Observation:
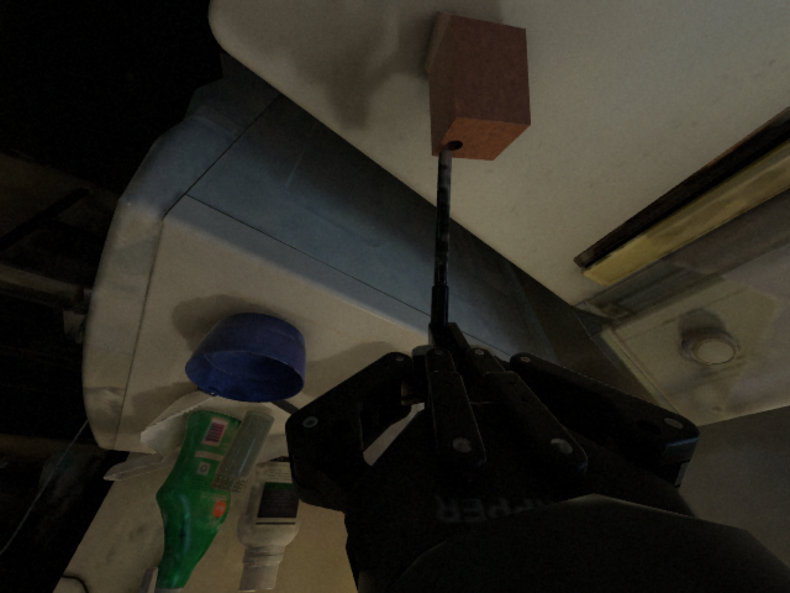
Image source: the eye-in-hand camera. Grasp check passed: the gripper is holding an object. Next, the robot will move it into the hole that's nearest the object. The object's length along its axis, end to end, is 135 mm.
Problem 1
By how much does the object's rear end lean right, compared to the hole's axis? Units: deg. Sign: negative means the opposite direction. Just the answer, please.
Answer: -4
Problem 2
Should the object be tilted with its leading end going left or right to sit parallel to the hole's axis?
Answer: Left
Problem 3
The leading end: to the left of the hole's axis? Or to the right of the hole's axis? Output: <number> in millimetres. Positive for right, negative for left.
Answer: -5
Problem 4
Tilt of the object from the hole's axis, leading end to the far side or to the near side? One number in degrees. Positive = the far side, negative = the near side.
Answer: +3
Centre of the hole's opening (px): (453, 145)
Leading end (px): (445, 152)
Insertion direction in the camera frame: [-0.04, -1.00, 0.03]
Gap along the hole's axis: 4 mm
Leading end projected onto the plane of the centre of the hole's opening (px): (445, 146)
